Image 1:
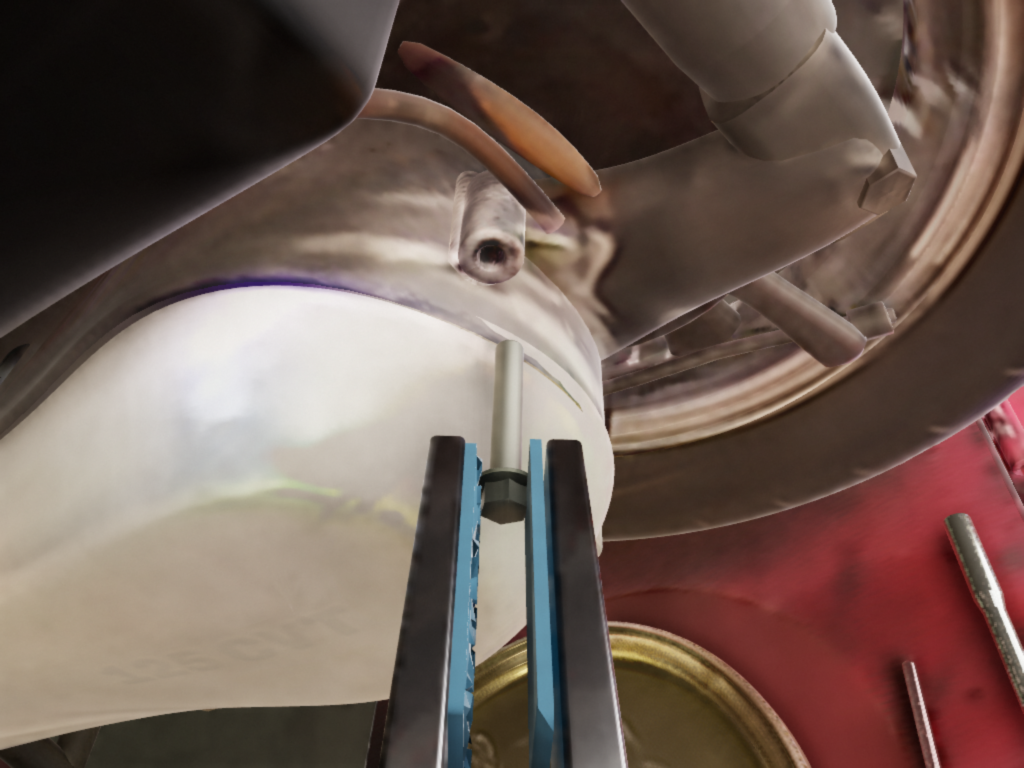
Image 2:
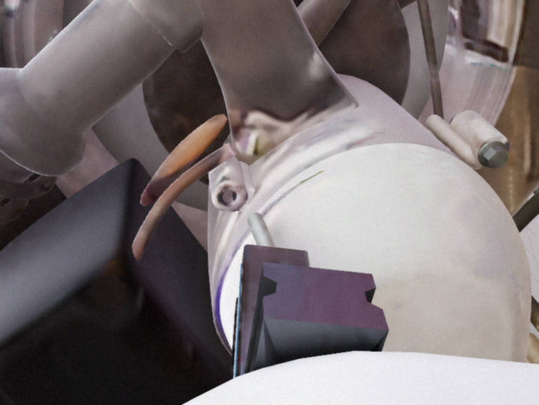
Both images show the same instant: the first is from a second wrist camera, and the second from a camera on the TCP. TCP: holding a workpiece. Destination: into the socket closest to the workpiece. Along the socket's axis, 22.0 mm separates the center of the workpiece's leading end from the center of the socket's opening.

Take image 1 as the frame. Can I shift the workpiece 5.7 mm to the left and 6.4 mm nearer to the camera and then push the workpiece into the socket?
No. Tilt the workpiece's rear end 7° nearer to the camera, pivoting on its leading end. Then make that move, and slide it straight in.
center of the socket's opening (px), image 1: (490, 258)
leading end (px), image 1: (509, 347)
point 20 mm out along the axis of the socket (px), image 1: (484, 315)
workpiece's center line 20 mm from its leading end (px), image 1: (507, 424)
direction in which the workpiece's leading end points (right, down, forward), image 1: [0.02, -0.77, 0.63]
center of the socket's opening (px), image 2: (229, 197)
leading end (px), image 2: (254, 218)
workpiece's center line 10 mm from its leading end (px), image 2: (261, 234)
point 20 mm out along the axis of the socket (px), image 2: (234, 226)
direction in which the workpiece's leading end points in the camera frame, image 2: [-0.27, -0.53, 0.81]
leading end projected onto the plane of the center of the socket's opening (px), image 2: (247, 187)
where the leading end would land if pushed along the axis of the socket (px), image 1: (514, 283)
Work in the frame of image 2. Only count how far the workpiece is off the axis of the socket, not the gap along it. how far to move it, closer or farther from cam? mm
farther, 3.5 mm
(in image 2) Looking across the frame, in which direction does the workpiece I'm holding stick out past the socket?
To the right.
